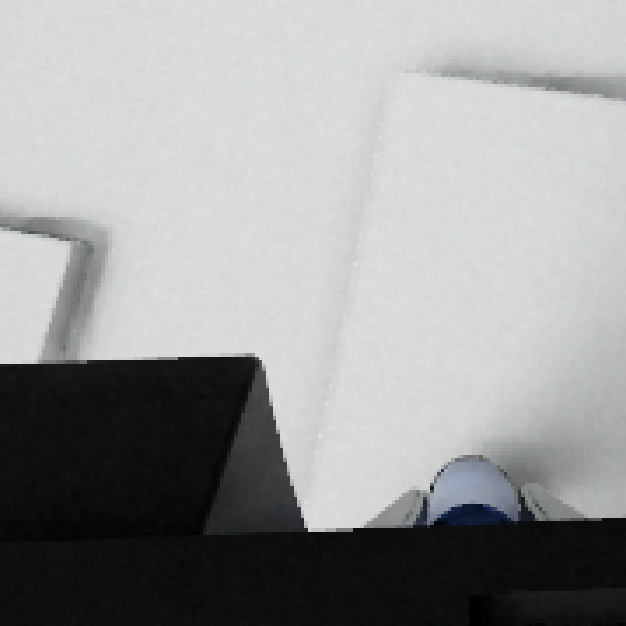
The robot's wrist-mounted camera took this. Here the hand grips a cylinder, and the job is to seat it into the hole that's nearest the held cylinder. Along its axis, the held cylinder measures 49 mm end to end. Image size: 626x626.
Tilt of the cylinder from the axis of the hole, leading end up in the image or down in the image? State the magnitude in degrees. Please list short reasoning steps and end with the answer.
Leading end at (473, 505)
10 mm back along its center line: (473, 515)
If it were straight, that would be at (468, 512)
The difference has a component of 2.8 px down in the image
At about 6.47 px/mm, that's 2.8 / 6.47 = 0.4 mm
Its back end leans asin(0.4 / 10) = 2° that way, so its leading end points up in the image
Answer: Up, 2°

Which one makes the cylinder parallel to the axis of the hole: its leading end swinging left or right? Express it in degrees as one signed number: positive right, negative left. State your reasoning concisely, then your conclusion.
Leading end at (473, 505)
10 mm back along its center line: (473, 515)
If it were straight, that would be at (468, 512)
The difference has a component of 5.5 px right
At about 5.7 px/mm, that's 5.5 / 5.7 = 1.0 mm
Its back end leans asin(1.0 / 10) = 6° that way, so its leading end points left
Answer: 6
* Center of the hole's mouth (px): (471, 505)
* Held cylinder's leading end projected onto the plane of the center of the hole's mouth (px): (474, 504)
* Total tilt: 6°
